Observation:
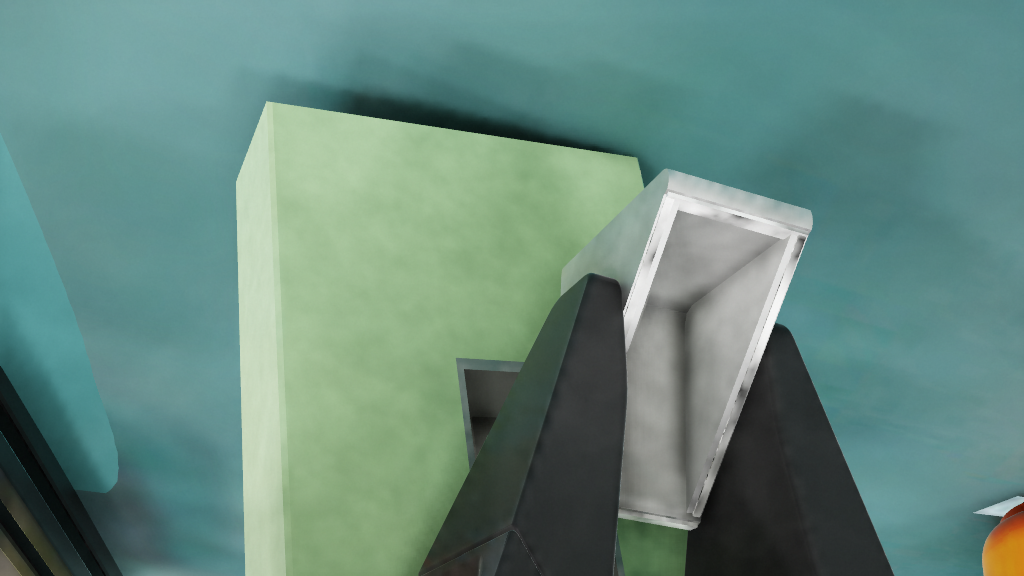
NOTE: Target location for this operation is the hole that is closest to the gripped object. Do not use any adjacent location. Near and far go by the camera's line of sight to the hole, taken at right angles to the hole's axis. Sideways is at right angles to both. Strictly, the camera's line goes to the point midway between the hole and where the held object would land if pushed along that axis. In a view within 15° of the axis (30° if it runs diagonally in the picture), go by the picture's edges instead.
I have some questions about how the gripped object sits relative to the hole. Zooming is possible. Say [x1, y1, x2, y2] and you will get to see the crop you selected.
[420, 116, 880, 576]
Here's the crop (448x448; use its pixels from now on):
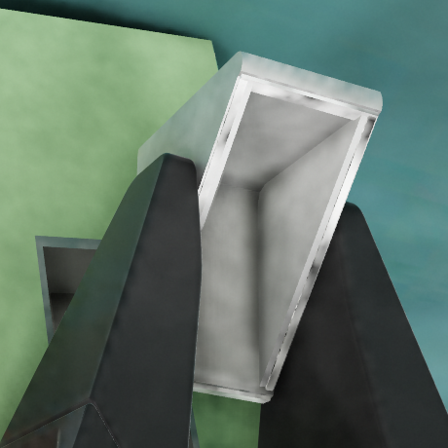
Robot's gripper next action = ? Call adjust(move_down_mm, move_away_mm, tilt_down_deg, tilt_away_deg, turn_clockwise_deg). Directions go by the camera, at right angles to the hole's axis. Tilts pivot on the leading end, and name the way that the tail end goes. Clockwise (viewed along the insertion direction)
adjust(1.0, -2.0, -3, 5, -10)
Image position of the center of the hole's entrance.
[117, 351]
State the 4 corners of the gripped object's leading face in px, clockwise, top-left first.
[138, 149], [260, 179], [262, 404], [127, 380]
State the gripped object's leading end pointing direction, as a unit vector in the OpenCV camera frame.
[-0.38, 0.40, 0.83]
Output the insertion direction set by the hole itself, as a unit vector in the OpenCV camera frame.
[-0.40, 0.48, 0.78]
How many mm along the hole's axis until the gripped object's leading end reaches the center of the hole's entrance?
23.2 mm
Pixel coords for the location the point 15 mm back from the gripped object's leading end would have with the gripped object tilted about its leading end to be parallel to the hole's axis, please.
[259, 221]
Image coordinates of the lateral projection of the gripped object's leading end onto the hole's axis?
[194, 287]
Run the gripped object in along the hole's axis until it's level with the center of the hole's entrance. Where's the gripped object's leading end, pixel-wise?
[121, 338]
